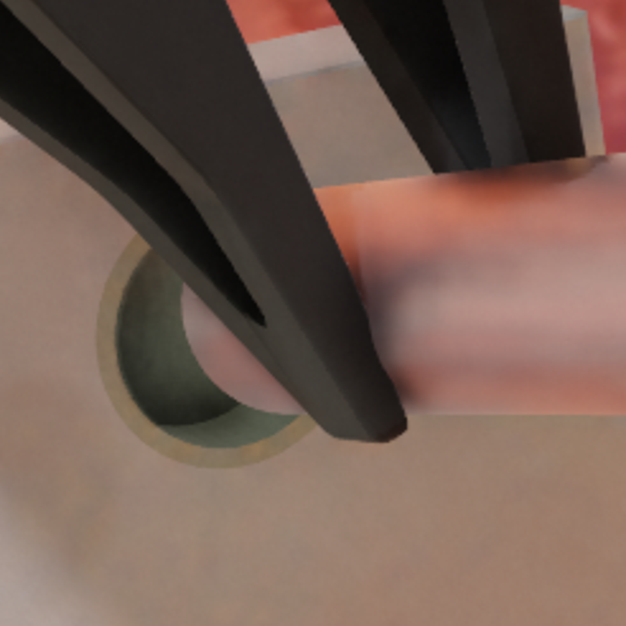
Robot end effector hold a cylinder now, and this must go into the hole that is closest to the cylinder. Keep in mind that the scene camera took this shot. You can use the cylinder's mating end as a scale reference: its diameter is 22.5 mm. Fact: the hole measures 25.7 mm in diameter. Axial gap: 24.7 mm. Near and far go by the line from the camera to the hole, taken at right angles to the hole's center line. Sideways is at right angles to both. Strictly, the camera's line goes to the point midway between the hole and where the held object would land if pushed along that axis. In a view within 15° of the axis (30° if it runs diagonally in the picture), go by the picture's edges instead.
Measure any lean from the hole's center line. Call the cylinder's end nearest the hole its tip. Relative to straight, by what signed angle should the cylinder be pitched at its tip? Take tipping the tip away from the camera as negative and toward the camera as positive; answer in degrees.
+7°
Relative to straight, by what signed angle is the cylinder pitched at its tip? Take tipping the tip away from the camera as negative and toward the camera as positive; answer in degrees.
-7°
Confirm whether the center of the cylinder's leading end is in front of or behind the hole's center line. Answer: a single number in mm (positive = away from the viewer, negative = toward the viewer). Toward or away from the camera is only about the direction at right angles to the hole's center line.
-6
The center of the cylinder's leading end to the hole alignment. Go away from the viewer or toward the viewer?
Away
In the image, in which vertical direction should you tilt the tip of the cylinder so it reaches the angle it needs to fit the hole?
Up
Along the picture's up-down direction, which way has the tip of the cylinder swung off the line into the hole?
Downward
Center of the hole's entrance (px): [228, 329]
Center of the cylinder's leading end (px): [287, 303]
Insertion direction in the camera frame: [-0.38, -0.16, 0.91]
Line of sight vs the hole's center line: 24°
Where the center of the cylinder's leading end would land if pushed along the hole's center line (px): [199, 266]
